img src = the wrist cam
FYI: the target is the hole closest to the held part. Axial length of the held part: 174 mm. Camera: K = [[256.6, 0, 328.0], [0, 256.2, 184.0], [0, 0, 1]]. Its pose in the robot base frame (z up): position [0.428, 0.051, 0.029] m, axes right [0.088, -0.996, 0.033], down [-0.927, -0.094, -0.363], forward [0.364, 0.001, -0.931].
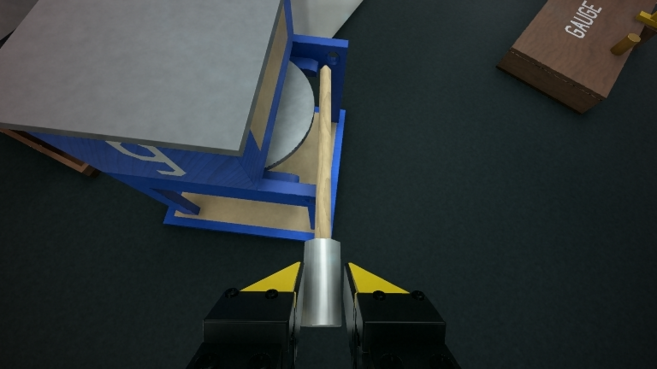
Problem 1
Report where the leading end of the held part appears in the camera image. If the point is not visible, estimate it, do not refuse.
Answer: (325,67)
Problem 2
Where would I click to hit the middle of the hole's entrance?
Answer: (332,58)
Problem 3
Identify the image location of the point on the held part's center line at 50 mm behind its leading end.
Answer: (324,114)
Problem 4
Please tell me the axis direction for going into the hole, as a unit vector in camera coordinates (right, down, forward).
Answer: [0.11, -0.93, 0.35]
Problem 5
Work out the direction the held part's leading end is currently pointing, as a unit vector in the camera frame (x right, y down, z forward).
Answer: [0.01, -0.86, 0.51]
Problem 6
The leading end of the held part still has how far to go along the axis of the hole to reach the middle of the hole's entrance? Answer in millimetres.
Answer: 12.2 mm
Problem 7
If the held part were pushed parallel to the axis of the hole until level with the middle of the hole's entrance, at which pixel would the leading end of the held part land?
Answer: (327,55)
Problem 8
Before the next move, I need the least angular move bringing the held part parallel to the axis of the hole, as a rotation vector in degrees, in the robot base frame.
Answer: [0, -10, -6]
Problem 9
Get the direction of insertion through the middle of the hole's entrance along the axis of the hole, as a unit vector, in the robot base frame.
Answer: [1.00, -0.03, 0.01]
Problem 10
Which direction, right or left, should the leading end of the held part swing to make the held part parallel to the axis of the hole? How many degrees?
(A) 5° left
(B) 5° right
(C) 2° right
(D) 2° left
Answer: B
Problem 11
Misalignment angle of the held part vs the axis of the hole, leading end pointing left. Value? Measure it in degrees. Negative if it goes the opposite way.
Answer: 5
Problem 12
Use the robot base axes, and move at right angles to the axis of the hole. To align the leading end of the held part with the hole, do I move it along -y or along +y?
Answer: -y
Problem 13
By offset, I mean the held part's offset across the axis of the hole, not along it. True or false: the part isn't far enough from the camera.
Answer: True
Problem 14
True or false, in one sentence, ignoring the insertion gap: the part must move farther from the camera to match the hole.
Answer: True, it must move farther from the camera.
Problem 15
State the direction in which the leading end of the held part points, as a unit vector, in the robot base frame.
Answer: [0.98, 0.07, -0.16]
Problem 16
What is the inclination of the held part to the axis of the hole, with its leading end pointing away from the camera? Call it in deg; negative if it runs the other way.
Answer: 11
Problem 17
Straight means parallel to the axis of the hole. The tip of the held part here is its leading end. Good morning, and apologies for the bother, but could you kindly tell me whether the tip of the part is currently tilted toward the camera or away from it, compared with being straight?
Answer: Away
